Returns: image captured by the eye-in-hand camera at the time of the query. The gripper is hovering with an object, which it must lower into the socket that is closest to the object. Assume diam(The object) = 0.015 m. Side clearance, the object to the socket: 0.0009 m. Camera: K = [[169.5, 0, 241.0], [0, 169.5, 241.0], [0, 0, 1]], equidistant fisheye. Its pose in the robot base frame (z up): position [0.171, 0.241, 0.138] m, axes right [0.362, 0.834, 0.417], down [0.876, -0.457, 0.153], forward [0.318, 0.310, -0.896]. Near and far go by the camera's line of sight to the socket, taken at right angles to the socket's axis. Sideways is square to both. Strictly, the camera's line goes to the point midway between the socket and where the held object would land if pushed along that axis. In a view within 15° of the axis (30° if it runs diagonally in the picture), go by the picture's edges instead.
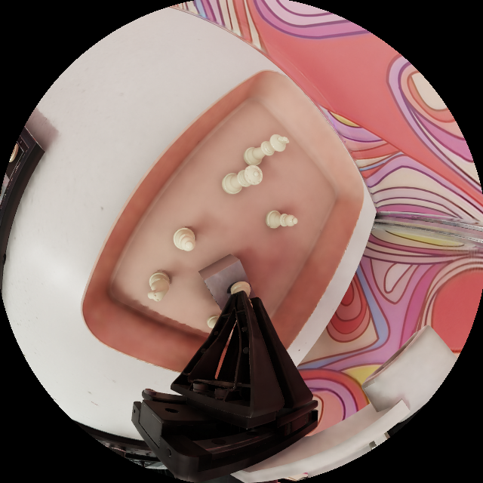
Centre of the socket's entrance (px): (236, 291)
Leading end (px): (240, 288)
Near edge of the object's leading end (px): (234, 283)
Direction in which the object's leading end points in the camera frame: [-0.22, -0.48, 0.85]
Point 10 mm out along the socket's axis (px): (241, 296)
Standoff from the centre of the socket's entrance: 5 mm
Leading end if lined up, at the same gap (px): (239, 294)
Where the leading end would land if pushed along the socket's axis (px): (237, 285)
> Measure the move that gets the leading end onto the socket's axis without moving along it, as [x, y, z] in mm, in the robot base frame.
[4.1, -2.5, 0.0]
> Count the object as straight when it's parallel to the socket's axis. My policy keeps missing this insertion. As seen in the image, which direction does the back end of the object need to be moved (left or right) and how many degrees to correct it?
Right, 20 degrees
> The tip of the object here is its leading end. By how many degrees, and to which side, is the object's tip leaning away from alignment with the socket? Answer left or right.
20 degrees, right
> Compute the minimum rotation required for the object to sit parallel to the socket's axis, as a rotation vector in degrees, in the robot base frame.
[-17, -13, 0]
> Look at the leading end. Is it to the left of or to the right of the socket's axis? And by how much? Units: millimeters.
Right, 3 mm
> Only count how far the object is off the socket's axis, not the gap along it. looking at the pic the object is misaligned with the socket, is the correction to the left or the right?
to the left
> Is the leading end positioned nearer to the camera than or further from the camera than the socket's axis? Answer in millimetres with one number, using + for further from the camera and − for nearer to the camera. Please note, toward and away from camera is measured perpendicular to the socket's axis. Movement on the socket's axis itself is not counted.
-3
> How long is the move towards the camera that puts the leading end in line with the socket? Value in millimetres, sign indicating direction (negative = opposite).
-3
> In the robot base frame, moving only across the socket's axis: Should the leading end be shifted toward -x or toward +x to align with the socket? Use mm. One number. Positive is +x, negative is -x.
4
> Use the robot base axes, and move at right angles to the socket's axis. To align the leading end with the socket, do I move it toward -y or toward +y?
-y
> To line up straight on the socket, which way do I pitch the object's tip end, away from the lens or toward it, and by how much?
Away from the lens, 9°
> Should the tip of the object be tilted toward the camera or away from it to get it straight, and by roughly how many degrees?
Away from the camera, 9°
